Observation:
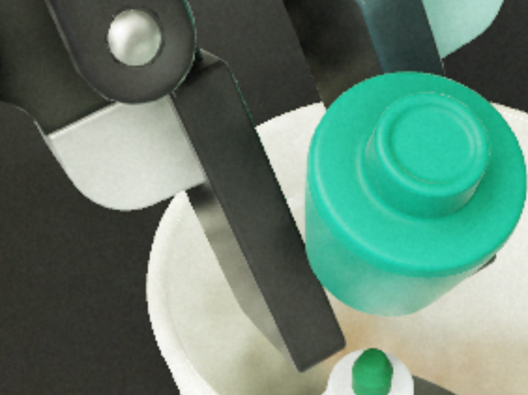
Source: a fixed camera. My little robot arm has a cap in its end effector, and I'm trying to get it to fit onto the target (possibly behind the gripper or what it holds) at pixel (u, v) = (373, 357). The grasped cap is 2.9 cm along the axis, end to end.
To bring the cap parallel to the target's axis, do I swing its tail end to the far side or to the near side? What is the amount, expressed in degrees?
27° to the far side

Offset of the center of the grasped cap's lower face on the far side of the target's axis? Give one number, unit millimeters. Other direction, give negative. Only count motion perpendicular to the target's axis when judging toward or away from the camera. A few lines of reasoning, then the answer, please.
Lower end at (380, 246), target at (373, 357)
Gap along the axis ≈ 19.7 mm
Pushed straight on, it lands at (377, 354)
Its miss has a component of 2.4 px to the far side
Scale that way ≈ 6.47 px/mm
Offset = 2.4 / 6.47 = 0.4 mm
Final answer: 0.4

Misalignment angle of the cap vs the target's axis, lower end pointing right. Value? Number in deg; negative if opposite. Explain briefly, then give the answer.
Lower end at (380, 246)
20 mm back along its center line: (417, 185)
If it were straight, that would be at (383, 99)
The difference has a component of 34.3 px right
At about 11.1 px/mm, that's 34.3 / 11.1 = 3.1 mm
Its tail end leans asin(3.1 / 20) = 9° that way, so its lower end points left
Final answer: -9

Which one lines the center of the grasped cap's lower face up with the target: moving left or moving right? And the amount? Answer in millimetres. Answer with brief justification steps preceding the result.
Lower end at (380, 246), target at (373, 357)
Gap along the axis ≈ 19.7 mm
Pushed straight on, it lands at (377, 354)
Its miss has a component of 4.1 px right
Scale that way ≈ 8.11 px/mm
Offset = 4.1 / 8.11 = 0.5 mm
Final answer: 0.5 mm left
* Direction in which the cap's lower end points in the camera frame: [-0.04, 0.24, 0.97]
